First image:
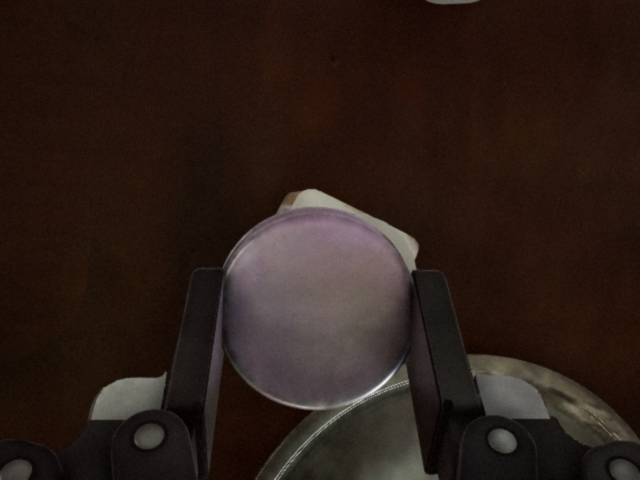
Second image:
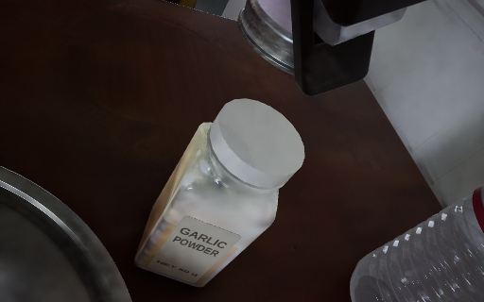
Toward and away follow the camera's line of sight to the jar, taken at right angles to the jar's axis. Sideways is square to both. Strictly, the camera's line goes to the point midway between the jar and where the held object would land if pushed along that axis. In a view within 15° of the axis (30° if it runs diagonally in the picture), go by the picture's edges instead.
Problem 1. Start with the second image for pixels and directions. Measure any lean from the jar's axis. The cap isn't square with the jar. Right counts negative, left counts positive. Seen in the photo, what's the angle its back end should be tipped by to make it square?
-6°

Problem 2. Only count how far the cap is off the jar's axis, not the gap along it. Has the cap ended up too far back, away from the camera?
Yes

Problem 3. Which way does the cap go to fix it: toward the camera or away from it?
Toward the camera, 9.4 mm.

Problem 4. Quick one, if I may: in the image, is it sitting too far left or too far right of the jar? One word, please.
left

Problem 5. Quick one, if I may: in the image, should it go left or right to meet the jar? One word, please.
right

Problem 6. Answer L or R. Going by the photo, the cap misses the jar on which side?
L
